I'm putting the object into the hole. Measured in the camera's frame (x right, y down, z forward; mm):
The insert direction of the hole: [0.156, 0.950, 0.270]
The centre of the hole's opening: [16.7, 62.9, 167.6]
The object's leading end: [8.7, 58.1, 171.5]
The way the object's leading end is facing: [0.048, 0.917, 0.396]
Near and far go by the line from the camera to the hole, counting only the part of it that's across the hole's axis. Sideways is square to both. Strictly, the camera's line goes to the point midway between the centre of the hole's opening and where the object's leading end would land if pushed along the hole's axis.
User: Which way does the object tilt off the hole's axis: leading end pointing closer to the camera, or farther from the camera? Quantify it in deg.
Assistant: 8° farther
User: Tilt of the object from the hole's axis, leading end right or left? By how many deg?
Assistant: 6° left
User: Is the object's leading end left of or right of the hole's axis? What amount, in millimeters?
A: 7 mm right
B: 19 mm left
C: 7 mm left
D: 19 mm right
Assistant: C
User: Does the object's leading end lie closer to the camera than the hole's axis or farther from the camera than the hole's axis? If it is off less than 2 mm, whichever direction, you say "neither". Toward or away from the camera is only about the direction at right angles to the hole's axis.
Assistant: Farther
